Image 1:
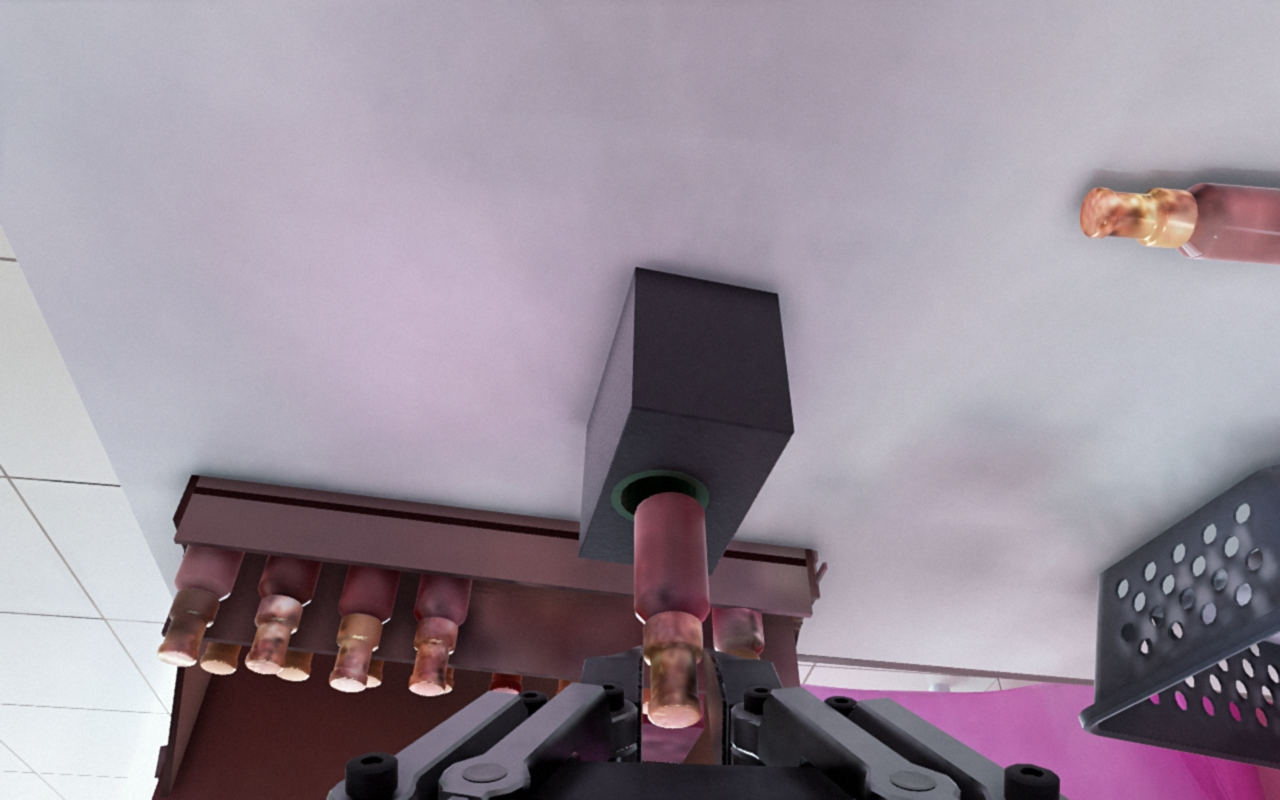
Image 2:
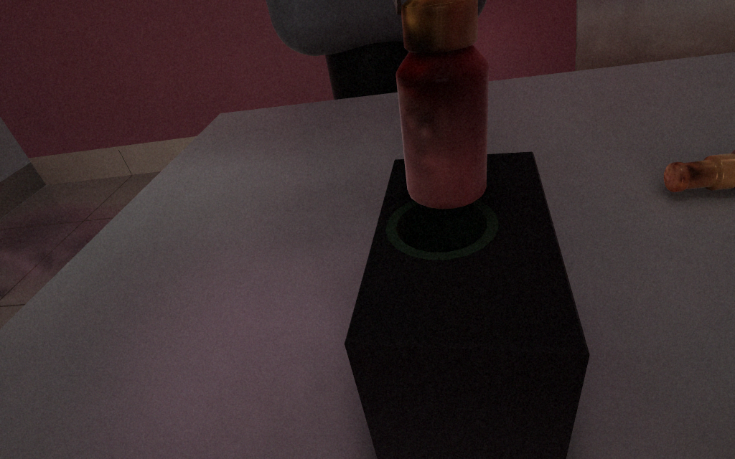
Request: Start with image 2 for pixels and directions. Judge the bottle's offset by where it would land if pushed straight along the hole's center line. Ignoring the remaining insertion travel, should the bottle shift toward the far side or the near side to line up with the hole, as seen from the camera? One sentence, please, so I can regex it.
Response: It should shift toward the near side.
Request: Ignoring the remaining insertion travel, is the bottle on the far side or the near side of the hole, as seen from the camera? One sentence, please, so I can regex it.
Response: It is on the far side.
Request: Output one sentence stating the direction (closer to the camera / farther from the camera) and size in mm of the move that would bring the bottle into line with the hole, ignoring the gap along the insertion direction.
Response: Move it 4 mm closer to the camera.
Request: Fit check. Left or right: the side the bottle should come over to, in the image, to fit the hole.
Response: Left
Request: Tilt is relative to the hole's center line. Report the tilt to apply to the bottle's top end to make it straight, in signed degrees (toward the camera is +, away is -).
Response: +2°
